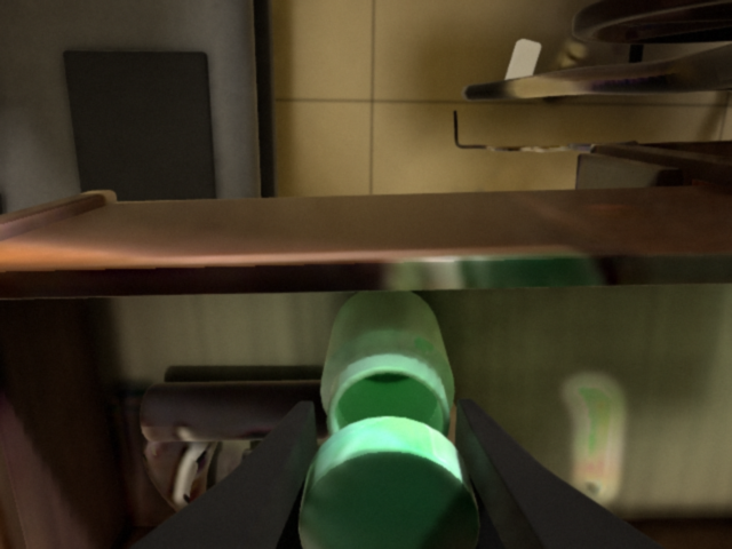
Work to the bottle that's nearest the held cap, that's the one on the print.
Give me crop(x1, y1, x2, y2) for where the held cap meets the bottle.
crop(220, 229, 540, 549)
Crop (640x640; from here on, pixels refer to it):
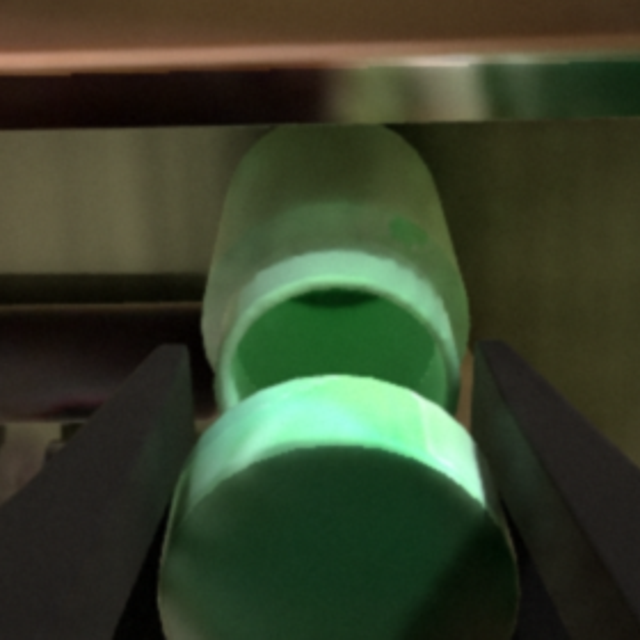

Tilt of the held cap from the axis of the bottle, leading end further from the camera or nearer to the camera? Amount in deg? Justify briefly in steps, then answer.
If it were straight, the held cap would be seen about 37° from end-on
It's seen about 37° from end-on
Its back end leans 37 - 37 = 0°
=> 0 degrees

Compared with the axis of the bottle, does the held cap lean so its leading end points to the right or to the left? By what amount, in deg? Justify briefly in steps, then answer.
Leading end at (335, 517)
10 mm back along its center line: (338, 595)
If it were straight, that would be at (336, 596)
The difference has a component of 1.3 px to the right
At about 12.24 px/mm, that's 1.3 / 12.24 = 0.1 mm
Its back end leans asin(0.1 / 10) = 1° that way, so its leading end points to the left
=> left, 1 degree

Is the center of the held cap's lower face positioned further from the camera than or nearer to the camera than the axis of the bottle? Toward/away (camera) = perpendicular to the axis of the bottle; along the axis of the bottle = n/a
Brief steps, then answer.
Leading end at (335, 517), bottle at (337, 390)
Gap along the axis ≈ 12.8 mm
Pushed straight on, it lands at (333, 435)
Its miss has a component of 44.8 px further from the camera
Scale that way ≈ 8.71 px/mm
Offset = 44.8 / 8.71 = 5.1 mm
=> further

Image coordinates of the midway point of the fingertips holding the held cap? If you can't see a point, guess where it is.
(331, 388)

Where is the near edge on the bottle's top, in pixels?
(334, 275)

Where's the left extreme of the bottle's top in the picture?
(212, 392)

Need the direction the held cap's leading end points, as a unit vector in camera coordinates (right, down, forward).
[0.01, -0.27, 0.96]
